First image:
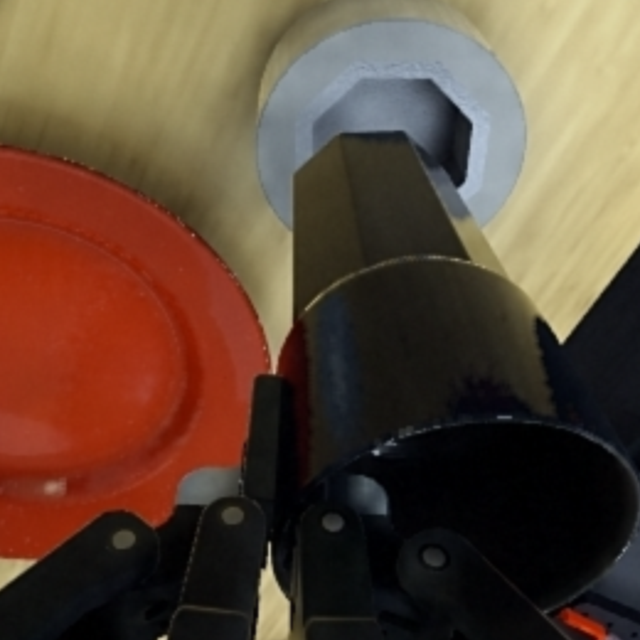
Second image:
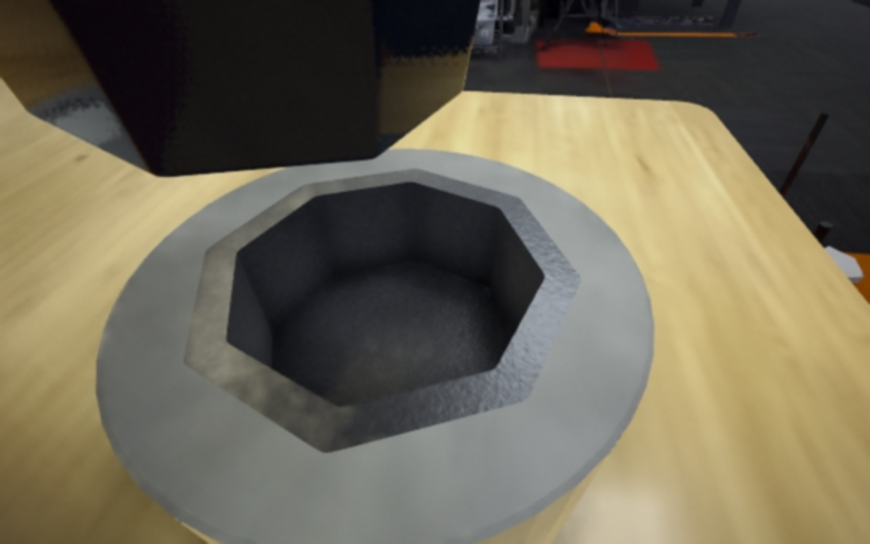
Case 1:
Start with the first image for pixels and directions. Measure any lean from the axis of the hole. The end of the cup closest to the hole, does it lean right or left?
It leans left.
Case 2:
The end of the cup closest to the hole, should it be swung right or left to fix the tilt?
It should be swung right.
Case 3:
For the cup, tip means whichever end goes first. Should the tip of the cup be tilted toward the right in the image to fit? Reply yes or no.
yes
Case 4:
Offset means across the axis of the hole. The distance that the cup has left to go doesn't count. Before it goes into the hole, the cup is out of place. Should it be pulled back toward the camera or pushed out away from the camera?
Pushed out
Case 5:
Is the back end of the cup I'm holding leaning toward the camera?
No.
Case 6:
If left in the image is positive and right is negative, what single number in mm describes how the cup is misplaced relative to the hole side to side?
+11.8 mm
